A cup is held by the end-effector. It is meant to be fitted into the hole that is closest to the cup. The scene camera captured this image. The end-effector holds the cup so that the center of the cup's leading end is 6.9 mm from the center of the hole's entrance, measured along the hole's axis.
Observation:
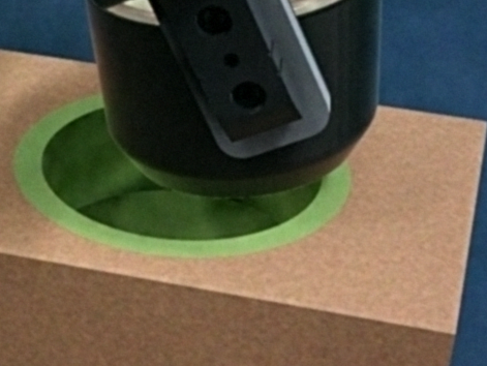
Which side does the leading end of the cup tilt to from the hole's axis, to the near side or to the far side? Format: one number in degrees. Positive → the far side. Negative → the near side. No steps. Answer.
-1
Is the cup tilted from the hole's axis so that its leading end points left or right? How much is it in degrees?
8° right
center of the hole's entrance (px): (181, 164)
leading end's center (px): (243, 143)
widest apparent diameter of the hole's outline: 281 px
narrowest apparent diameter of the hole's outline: 141 px
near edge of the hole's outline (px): (172, 240)
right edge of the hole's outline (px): (322, 175)
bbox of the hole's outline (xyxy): [41, 98, 321, 240]
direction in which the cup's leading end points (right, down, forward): [0.13, 0.83, 0.54]
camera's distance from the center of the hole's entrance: 34.3 cm
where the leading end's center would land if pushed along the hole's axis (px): (240, 171)
